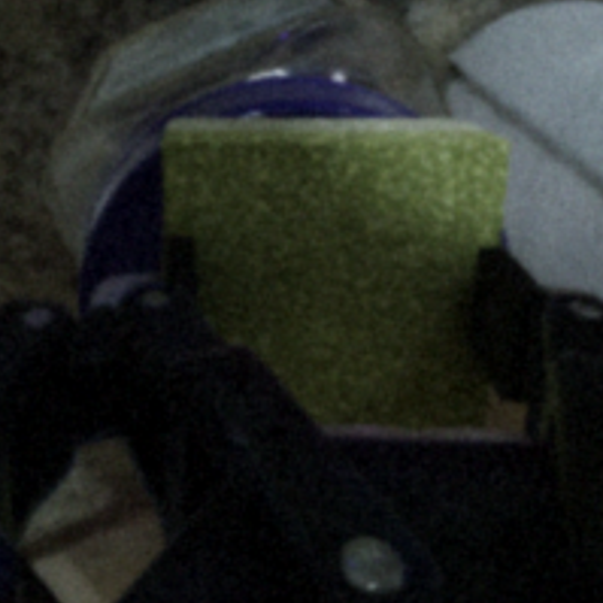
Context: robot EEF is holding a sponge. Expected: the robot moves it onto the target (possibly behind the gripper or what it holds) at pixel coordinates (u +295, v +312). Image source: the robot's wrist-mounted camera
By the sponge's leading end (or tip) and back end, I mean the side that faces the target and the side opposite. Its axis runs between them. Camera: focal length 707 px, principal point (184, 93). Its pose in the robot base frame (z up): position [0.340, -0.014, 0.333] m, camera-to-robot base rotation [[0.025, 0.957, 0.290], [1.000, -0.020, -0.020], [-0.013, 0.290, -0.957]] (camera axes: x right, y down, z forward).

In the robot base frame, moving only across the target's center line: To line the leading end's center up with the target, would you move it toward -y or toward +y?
-y

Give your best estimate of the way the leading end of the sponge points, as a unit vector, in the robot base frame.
[0.09, 0.00, -1.00]

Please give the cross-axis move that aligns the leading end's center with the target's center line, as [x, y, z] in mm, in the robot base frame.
[-0.6, -1.3, 0.0]

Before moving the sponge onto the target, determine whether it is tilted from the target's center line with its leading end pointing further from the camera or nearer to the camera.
further

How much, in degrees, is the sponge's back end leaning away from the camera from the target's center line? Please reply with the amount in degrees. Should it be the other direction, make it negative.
-5

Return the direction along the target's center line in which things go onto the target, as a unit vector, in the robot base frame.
[0.00, 0.00, -1.00]

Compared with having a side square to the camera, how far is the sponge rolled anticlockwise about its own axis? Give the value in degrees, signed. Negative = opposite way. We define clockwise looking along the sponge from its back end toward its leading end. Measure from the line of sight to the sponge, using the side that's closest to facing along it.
-16

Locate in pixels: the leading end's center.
(308, 345)

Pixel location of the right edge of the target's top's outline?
(514, 267)

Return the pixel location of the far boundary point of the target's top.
(335, 480)

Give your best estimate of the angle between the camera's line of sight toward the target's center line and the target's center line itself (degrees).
35

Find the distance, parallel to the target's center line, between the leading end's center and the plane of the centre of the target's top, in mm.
12.8 mm

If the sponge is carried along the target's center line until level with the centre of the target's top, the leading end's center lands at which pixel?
(300, 314)

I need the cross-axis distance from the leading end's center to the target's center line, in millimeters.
1.4
